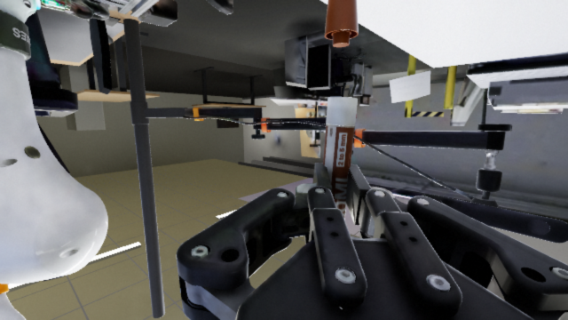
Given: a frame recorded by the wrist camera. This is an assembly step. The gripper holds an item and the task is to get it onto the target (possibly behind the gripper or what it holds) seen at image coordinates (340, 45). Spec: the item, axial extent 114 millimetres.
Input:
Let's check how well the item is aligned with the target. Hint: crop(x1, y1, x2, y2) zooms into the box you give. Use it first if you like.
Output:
crop(260, 20, 430, 190)
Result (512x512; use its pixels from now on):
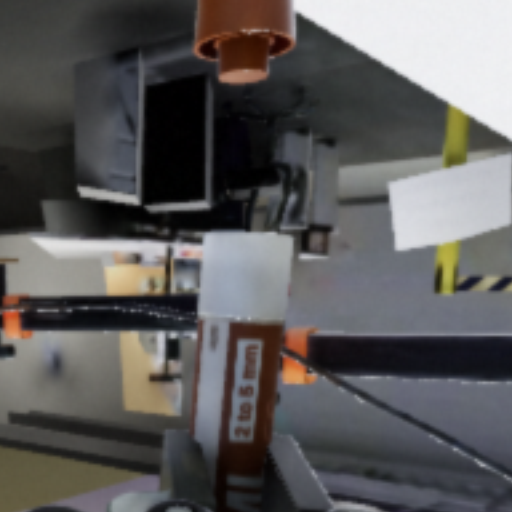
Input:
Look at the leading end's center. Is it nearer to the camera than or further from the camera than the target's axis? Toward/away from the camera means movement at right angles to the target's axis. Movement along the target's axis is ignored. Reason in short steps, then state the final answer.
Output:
Leading end at (248,234), target at (243,76)
Gap along the axis ≈ 28.5 mm
Pushed straight on, it lands at (253,86)
Its miss has a component of 10.4 px further from the camera
Scale that way ≈ 1.39 px/mm
Offset = 10.4 / 1.39 = 7.5 mm
=> further
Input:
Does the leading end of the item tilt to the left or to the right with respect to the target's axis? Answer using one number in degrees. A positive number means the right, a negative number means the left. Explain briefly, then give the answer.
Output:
Leading end at (248,234)
50 mm back along its center line: (226,472)
If it were straight, that would be at (241,474)
The difference has a component of 15.5 px to the left
At about 4.77 px/mm, that's 15.5 / 4.77 = 3.2 mm
Its back end leans asin(3.2 / 50) = 4° that way, so its leading end points to the right
=> 4
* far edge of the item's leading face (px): (248,236)
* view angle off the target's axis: 75°
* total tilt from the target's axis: 4°
